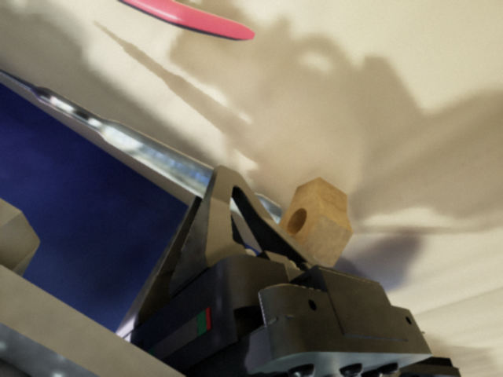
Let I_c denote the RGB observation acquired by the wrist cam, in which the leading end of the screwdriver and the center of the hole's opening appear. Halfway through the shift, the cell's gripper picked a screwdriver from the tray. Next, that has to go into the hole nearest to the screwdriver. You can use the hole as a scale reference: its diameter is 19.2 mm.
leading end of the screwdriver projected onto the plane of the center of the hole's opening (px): [298, 233]

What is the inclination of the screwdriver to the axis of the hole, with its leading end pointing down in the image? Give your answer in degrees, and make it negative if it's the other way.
-0.5
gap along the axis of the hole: 20 mm
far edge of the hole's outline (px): [290, 218]
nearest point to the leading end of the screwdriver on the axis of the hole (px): [271, 207]
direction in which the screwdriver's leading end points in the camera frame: [0.79, 0.46, 0.41]

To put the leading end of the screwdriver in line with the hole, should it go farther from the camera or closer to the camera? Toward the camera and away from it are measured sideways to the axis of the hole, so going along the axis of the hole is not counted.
farther

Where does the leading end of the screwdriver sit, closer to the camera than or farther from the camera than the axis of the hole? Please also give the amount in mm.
closer, 9 mm
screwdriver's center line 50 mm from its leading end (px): [198, 178]
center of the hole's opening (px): [296, 221]

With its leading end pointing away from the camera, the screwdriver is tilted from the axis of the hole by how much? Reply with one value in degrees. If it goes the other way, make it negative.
6.0
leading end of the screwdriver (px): [272, 218]
